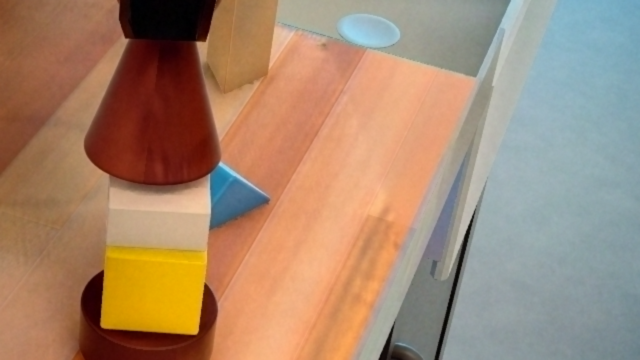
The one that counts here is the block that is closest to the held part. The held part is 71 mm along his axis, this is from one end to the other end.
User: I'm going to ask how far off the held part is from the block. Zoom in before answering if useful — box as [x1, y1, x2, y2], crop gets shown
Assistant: [30, 0, 310, 280]
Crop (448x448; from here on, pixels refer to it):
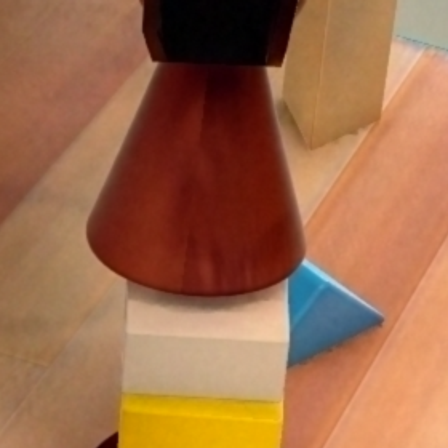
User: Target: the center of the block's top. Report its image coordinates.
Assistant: (208, 286)
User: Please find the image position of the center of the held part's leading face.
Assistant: (196, 243)
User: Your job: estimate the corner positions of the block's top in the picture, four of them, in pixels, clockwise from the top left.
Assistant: (128, 234), (287, 244), (291, 341), (123, 331)
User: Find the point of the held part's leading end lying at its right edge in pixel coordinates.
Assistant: (306, 253)
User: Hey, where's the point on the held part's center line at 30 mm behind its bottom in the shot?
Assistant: (209, 93)
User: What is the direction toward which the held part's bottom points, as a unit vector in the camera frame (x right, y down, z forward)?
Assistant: [-0.13, 0.86, 0.50]
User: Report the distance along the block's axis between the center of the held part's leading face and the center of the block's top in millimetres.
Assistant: 2 mm
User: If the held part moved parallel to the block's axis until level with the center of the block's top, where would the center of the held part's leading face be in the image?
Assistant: (195, 254)
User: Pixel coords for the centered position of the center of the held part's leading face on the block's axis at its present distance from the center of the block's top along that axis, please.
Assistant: (209, 275)
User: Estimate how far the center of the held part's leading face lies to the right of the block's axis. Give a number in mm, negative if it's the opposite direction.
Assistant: -3
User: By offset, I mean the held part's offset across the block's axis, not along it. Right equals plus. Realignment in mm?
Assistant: 3 mm
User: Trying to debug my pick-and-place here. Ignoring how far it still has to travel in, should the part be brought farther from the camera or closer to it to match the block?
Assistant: Closer
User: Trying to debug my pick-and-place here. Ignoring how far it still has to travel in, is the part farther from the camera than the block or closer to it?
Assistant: Farther
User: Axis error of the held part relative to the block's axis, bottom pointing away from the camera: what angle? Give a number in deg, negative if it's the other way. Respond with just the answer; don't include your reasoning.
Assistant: -5.8
